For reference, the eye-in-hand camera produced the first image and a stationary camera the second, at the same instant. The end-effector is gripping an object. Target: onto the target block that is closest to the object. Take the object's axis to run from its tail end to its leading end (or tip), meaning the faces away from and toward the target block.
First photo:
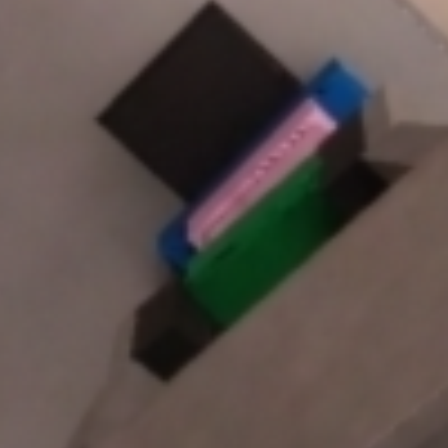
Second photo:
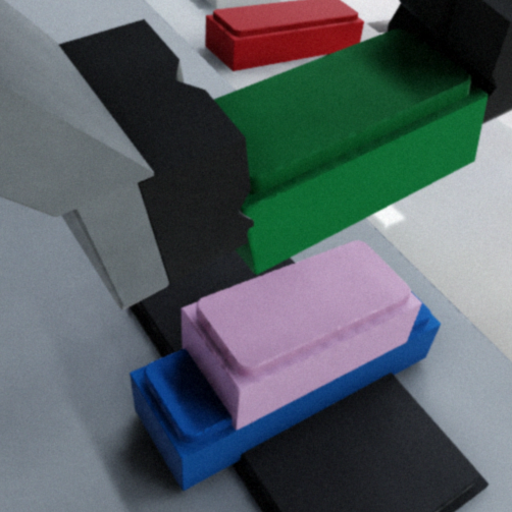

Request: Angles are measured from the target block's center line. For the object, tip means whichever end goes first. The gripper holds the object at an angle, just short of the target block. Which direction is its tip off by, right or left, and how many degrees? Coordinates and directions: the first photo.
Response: Right, 11 degrees

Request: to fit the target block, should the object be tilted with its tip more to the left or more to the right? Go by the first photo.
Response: left

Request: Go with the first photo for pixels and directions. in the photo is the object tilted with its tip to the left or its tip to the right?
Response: right

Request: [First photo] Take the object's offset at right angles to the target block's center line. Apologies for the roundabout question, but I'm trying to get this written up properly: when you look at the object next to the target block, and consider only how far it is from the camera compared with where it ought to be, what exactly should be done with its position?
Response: Move it farther from the camera

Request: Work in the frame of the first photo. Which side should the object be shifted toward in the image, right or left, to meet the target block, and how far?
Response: Left, 1 mm

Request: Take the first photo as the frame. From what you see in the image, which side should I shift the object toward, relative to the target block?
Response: The left

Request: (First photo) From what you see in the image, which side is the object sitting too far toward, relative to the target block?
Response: The right

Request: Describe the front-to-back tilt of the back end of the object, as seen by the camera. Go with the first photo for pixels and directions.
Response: Leaning away from the camera
